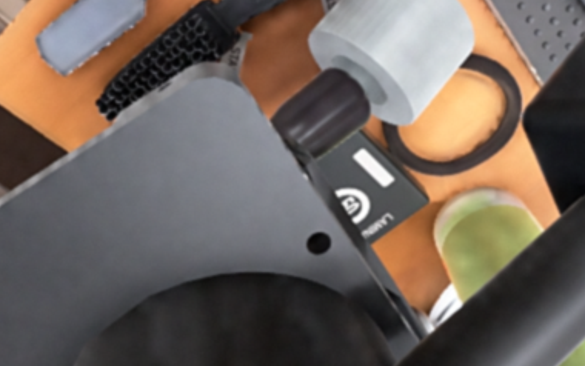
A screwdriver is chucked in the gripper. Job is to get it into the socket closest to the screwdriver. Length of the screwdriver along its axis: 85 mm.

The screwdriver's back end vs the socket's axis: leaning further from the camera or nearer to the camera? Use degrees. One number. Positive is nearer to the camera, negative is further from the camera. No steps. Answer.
2
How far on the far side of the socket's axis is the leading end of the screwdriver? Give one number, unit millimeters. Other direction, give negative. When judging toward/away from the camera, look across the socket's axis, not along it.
0
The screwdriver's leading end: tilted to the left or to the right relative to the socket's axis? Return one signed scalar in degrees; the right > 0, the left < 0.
11
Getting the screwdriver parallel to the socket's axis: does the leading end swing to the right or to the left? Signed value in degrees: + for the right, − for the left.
-11
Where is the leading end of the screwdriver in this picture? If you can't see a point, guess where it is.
(355, 88)
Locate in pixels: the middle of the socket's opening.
(359, 80)
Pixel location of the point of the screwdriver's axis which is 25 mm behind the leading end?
(303, 129)
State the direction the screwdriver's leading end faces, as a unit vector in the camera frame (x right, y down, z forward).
[0.76, -0.61, 0.21]
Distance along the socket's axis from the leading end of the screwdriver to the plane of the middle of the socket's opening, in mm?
3 mm
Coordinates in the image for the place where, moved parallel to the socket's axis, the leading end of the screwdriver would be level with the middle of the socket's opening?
(361, 82)
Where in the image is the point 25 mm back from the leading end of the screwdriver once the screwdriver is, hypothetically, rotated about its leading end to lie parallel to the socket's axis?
(312, 139)
